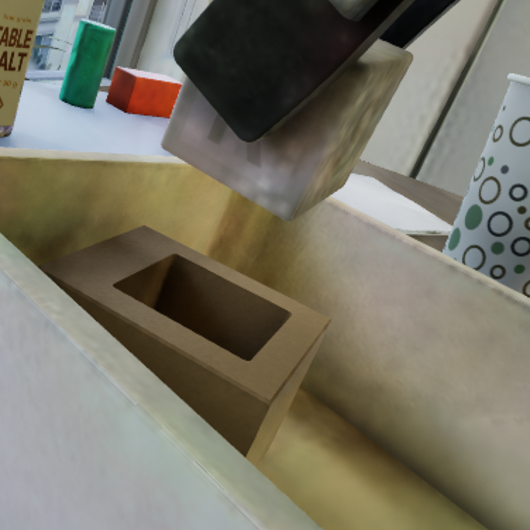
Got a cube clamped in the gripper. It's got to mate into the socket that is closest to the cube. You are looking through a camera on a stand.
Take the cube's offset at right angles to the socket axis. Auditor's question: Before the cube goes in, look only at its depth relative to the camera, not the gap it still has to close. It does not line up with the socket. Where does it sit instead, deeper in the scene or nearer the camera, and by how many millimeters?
Deeper in the scene, 1.2 mm
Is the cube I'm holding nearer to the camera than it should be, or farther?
It's farther than it should be.
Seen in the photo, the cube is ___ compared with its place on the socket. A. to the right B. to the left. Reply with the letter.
B
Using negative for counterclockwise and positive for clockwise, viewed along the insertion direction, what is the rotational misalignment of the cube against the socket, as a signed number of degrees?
+4°
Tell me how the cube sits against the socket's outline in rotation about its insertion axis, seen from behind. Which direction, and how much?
Clockwise, 4 degrees
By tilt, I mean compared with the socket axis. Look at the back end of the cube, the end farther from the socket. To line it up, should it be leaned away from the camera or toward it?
Away
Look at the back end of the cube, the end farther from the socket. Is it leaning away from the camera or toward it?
Toward it
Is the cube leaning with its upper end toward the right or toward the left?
Its upper end is leaning toward the right.
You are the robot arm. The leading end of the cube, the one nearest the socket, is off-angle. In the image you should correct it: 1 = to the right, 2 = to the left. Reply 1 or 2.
1
